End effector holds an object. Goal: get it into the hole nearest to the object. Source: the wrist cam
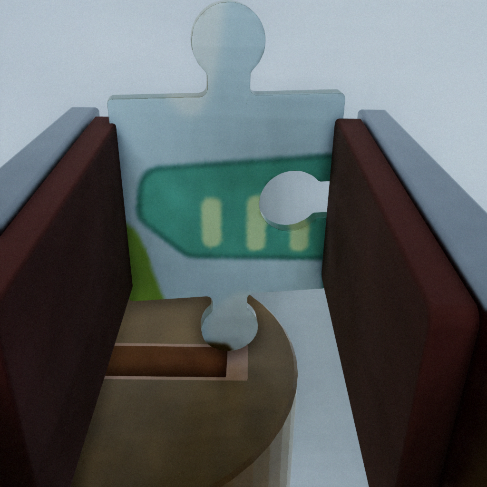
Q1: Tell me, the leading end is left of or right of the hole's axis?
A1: right

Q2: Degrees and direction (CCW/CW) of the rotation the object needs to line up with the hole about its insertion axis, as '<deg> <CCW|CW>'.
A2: 8 CW

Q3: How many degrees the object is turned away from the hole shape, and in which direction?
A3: 8° counterclockwise

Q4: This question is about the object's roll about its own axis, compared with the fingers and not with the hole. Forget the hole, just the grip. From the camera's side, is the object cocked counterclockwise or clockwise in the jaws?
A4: counterclockwise

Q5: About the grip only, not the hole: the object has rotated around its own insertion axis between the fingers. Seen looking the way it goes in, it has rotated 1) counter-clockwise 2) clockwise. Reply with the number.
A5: 1
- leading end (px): [229, 347]
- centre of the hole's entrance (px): [118, 360]
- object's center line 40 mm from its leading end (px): [228, 83]
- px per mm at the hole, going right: 6.6
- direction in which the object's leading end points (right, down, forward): [-0.01, 0.87, 0.49]
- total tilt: 0°
